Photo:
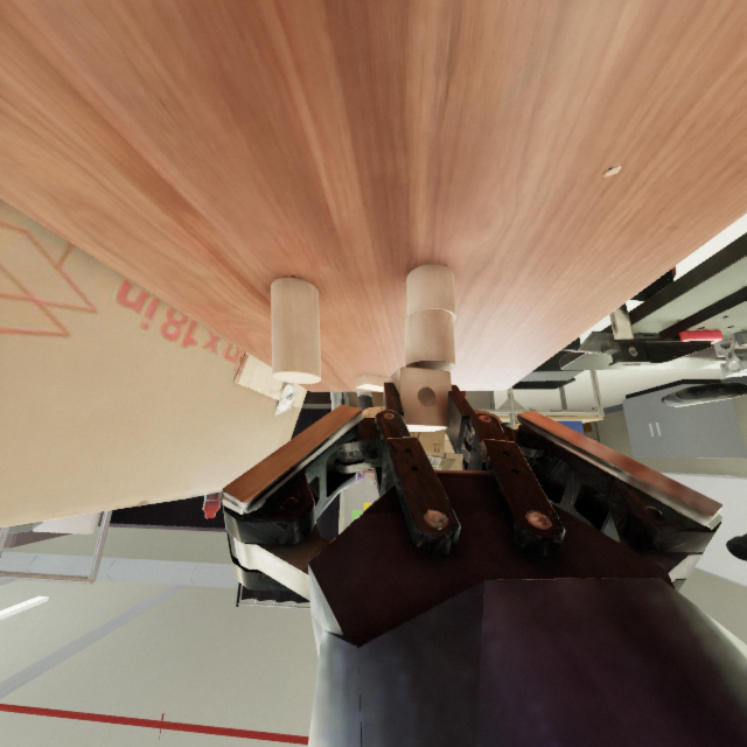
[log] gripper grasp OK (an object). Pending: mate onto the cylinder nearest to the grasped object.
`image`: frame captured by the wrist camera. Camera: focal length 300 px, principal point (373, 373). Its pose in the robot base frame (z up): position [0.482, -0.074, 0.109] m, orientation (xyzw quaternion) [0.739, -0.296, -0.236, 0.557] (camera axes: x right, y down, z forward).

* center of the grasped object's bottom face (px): (416, 375)
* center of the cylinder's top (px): (429, 368)
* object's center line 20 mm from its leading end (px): (416, 409)
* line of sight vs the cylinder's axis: 74°
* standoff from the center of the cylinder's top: 4.1 mm
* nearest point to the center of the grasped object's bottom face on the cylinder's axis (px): (430, 374)
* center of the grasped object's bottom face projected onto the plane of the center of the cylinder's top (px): (416, 368)

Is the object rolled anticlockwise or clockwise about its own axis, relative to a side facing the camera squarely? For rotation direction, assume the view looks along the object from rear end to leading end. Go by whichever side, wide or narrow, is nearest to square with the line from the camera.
clockwise

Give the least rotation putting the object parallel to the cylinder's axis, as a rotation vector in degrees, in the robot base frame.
[1, 0, 0]

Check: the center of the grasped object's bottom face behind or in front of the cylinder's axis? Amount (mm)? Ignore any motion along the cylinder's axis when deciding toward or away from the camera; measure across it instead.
Hard to tell from this view: somewhere between 8.0 mm in front and 2.0 mm behind. A closer look or another angle would help.

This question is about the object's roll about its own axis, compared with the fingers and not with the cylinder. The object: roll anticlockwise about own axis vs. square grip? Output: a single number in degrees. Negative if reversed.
-11

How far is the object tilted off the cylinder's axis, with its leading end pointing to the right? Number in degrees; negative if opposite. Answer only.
0

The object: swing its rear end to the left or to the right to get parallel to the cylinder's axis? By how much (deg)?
0°

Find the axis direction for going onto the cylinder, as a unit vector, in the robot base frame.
[0.00, 0.00, -1.00]

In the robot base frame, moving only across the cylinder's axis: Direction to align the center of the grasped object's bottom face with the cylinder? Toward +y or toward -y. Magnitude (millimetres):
-y, 4.2 mm

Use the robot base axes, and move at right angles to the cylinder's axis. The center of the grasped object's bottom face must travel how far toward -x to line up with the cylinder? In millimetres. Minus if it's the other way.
-6.6
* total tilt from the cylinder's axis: 1°
